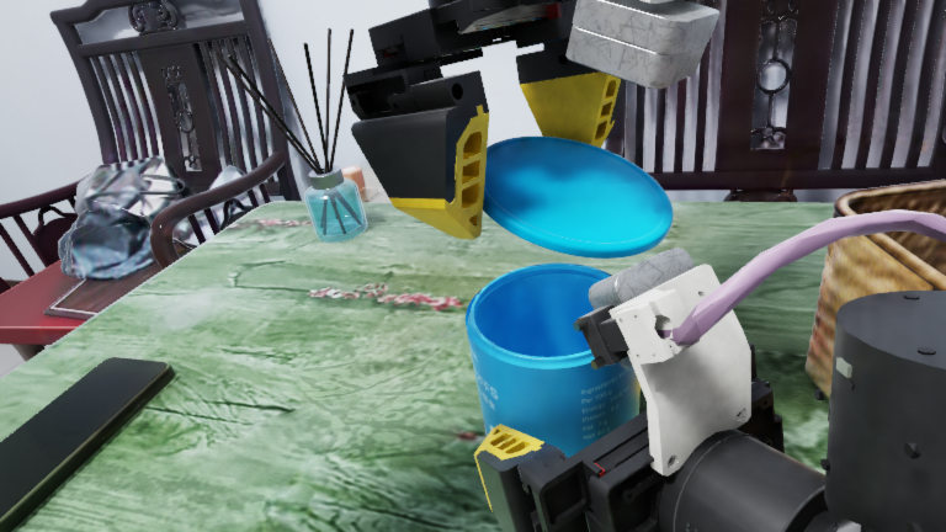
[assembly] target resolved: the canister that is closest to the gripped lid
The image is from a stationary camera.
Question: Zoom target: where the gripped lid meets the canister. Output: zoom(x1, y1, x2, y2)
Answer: zoom(380, 50, 790, 460)
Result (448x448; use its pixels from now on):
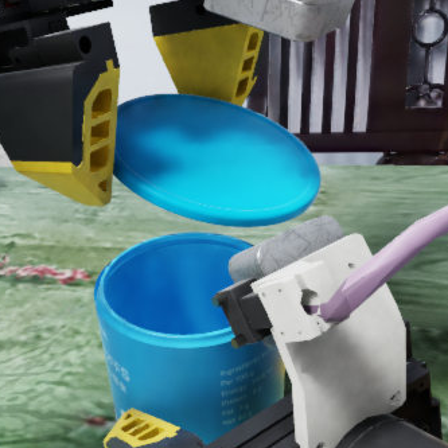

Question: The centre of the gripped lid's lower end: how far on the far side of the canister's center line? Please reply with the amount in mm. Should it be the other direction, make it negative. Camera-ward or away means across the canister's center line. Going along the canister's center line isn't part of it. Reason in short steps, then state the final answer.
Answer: Leading end at [207, 156], canister at [187, 277]
Gap along the axis ≈ 62.3 mm
Pushed straight on, it lands at [213, 268]
Its miss has a component of 7.6 px away from the camera
Scale that way ≈ 1.14 px/mm
Offset = 7.6 / 1.14 = 6.7 mm
Answer: 6.7

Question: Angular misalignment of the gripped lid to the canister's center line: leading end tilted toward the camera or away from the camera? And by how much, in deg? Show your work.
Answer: Leading end at [207, 156]
10 mm back along its center line: [213, 137]
If it were straight, that would be at [206, 135]
The difference has a component of 1.2 px toward the camera
At about 0.84 px/mm, that's 1.2 / 0.84 = 1.4 mm
Its top leans asin(1.4 / 10) = 8° that way, so its leading end points away from the camera
Answer: Away, 8°

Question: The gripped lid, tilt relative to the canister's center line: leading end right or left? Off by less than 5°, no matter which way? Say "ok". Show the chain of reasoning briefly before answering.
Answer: Leading end at [207, 156]
10 mm back along its center line: [213, 137]
If it were straight, that would be at [206, 135]
The difference has a component of 6.9 px right
At about 2.29 px/mm, that's 6.9 / 2.29 = 3.0 mm
Its top leans asin(3.0 / 10) = 17° that way, so its leading end points left
Answer: Left

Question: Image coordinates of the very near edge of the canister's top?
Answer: [188, 337]

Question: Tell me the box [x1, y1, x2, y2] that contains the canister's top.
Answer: [99, 231, 279, 337]

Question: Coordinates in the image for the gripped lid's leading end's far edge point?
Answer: [206, 105]
